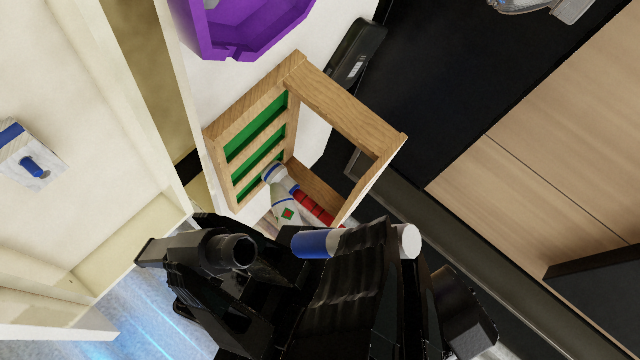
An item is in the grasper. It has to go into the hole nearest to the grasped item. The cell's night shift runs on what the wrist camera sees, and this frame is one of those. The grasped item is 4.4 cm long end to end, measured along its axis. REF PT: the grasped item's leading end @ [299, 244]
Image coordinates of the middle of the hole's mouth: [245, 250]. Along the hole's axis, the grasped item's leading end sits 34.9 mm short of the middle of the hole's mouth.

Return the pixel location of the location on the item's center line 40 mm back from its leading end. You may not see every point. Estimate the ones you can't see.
[399, 241]

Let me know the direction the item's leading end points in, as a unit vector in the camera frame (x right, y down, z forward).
[-0.68, 0.14, 0.72]

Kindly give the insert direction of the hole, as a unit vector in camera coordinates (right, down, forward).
[-0.70, 0.14, 0.70]

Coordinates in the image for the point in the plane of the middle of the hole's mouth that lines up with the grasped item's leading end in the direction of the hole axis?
[240, 246]

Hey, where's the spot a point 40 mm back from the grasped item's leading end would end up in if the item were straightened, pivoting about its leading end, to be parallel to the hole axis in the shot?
[401, 241]

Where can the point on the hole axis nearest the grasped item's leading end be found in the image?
[304, 249]

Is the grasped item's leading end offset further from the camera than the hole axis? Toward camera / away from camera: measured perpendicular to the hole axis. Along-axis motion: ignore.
No

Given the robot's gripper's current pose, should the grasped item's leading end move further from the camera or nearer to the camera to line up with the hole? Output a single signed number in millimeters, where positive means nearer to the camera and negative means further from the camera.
-2

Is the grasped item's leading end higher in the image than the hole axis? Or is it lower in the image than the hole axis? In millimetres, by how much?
Higher, 2 mm

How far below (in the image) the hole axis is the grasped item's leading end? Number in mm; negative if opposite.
-2
